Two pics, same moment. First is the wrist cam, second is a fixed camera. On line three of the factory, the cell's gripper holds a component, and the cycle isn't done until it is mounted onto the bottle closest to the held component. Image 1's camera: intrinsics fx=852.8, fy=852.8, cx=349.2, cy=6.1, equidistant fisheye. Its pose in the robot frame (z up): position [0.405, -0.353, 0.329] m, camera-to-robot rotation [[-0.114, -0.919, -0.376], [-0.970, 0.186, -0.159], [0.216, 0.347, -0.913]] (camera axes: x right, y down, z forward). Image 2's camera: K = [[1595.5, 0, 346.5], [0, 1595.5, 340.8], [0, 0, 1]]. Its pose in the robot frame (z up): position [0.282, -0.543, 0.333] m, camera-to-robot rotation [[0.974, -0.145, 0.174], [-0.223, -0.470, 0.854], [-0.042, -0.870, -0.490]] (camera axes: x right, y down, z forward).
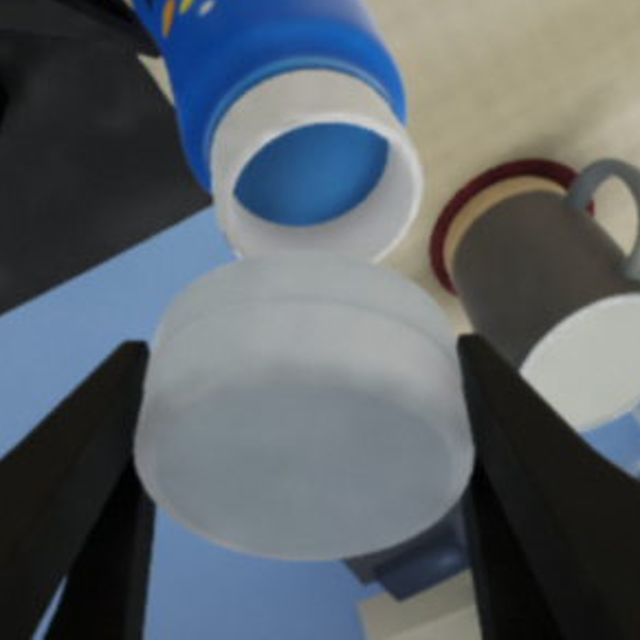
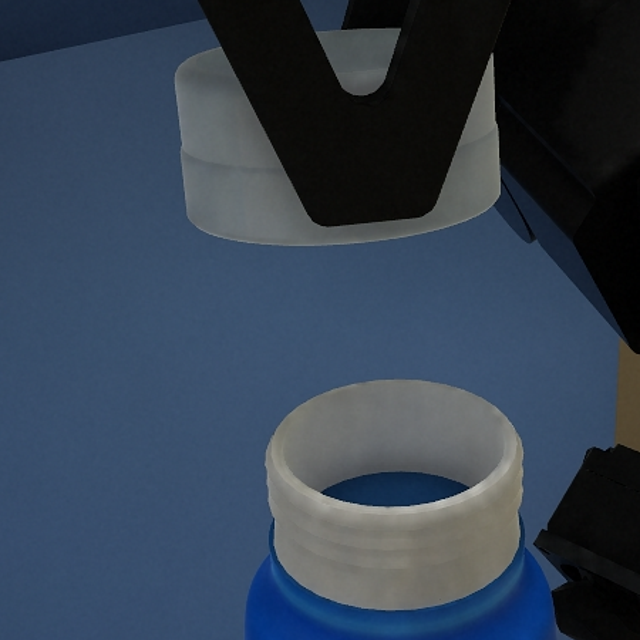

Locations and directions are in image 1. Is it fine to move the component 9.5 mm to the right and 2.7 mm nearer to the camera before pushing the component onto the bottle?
Not yet. Tilt the component's rear end 10.5° to the right, pivoting on its leading end. Then make that move, and slide it straight on.
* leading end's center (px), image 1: [304, 365]
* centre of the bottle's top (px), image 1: [322, 203]
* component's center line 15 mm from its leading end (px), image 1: [303, 449]
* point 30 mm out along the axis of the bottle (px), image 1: [364, 321]
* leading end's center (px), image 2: [343, 204]
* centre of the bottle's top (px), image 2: [393, 442]
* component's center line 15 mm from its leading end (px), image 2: [335, 90]
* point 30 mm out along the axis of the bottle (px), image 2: [387, 244]
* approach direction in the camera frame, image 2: [0.04, 0.87, 0.49]
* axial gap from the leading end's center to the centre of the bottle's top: 32.1 mm
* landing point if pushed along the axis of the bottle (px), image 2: [353, 411]
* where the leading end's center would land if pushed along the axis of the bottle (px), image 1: [271, 231]
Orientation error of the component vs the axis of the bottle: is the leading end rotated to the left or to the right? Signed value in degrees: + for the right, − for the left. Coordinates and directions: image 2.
1.7
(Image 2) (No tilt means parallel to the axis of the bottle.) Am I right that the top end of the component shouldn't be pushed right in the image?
No
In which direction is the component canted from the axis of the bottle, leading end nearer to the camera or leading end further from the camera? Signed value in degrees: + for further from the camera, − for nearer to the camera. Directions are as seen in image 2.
-10.4
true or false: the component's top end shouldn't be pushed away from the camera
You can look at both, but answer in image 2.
true
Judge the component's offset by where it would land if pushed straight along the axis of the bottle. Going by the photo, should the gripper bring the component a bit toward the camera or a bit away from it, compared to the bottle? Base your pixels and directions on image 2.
A bit toward the camera, 8.3 mm.
